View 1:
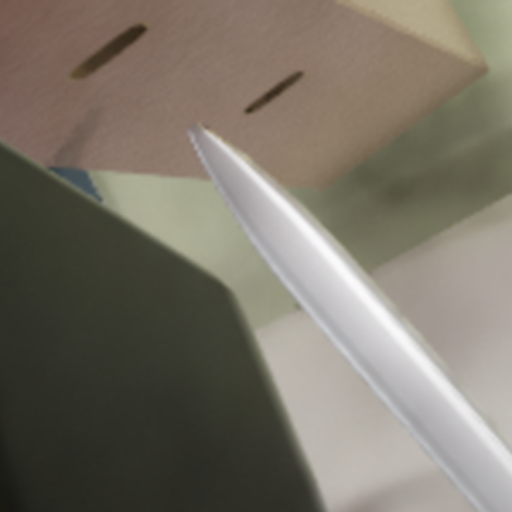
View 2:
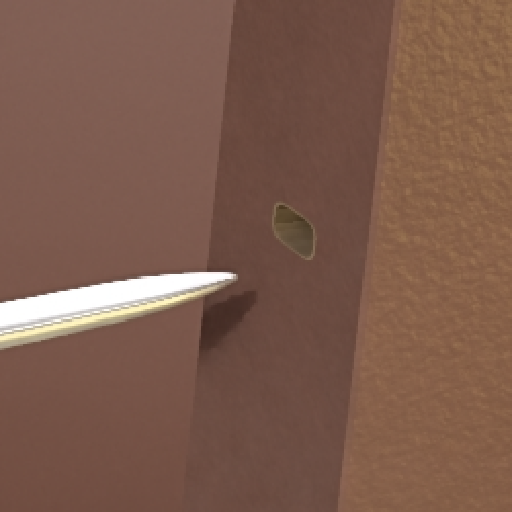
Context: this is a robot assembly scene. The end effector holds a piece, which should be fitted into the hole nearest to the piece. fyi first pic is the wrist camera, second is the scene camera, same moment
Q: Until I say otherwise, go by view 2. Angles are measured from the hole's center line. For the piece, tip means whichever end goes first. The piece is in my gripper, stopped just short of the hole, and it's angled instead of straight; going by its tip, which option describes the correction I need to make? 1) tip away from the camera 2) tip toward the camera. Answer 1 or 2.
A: 2

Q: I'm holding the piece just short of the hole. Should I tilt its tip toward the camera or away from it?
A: Toward the camera.

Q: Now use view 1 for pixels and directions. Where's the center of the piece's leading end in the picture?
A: [192, 125]

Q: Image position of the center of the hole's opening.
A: [108, 52]

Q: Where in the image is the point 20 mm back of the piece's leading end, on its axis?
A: [378, 341]

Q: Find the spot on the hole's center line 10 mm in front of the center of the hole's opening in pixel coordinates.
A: [194, 177]

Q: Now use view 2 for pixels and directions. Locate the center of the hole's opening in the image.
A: [294, 230]

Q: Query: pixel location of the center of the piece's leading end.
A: [234, 276]

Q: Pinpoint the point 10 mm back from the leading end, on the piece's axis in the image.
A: [141, 296]

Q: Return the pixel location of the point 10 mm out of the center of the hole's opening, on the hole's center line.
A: [194, 243]

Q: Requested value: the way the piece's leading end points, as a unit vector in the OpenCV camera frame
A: [0.79, -0.16, 0.59]

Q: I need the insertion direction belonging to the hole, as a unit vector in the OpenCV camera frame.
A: [0.86, -0.11, 0.49]

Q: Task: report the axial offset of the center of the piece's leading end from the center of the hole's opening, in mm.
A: 6

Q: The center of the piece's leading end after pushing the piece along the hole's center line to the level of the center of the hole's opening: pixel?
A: [298, 267]

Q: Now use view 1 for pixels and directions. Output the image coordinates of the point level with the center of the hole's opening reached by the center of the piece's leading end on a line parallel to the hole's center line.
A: [138, 45]
